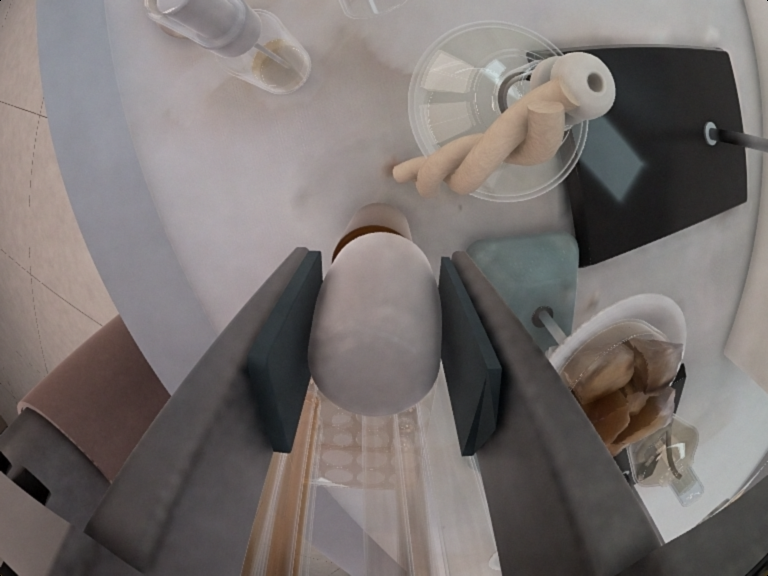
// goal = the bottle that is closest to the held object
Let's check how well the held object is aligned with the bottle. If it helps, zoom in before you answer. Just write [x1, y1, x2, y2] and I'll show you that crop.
[230, 110, 540, 420]
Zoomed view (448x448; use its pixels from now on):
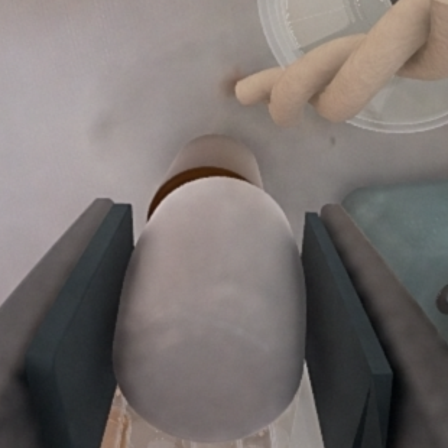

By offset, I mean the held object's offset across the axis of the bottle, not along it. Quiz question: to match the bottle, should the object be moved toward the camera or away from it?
Away from it
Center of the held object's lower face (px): [219, 248]
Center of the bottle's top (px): [208, 231]
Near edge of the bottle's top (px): [211, 172]
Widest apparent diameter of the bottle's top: 119 px
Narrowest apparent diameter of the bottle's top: 112 px
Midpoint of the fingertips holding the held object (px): [216, 261]
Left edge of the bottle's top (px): [148, 228]
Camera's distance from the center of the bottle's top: 11.9 cm
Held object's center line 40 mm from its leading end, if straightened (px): [216, 371]
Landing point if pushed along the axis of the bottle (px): [219, 211]
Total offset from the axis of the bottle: 5.8 mm
